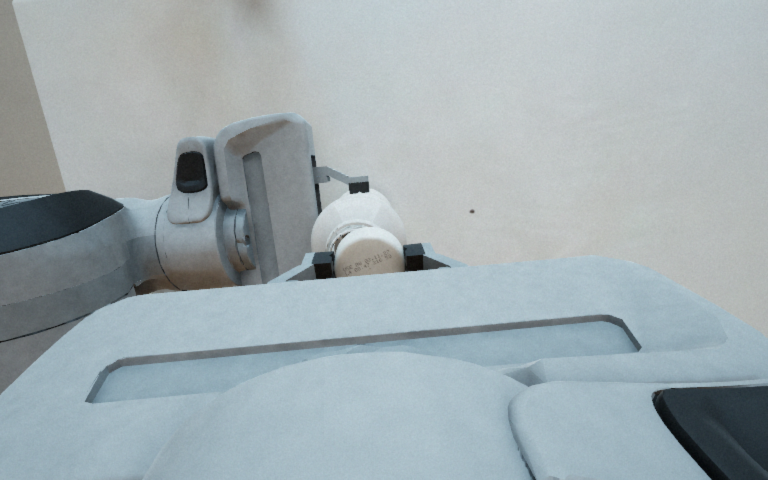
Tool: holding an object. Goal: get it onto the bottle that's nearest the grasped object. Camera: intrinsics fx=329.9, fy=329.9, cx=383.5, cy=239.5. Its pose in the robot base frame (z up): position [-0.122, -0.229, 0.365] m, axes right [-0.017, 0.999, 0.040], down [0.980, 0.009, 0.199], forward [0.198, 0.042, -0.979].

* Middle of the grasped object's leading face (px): [369, 258]
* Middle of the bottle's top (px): [356, 257]
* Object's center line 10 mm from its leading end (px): [370, 266]
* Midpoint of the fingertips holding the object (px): [369, 258]
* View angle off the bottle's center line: 15°
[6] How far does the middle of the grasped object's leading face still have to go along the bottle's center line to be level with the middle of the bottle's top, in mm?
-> Hard to tell from nearly end-on: roughly 0 to 16 mm. A side view would help.
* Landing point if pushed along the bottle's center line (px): [369, 256]
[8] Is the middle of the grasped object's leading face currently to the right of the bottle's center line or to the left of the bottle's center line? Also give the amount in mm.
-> Right, 7.6 mm
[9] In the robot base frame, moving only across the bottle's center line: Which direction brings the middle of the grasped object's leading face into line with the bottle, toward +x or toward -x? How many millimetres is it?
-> +x, 0.8 mm
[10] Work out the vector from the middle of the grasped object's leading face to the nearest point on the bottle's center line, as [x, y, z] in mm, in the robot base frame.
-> [0.8, -7.6, 0.0]
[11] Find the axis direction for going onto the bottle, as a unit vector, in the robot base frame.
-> [0.00, 0.00, -1.00]
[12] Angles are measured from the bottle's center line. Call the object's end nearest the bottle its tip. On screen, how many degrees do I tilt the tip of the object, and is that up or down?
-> 10°, down
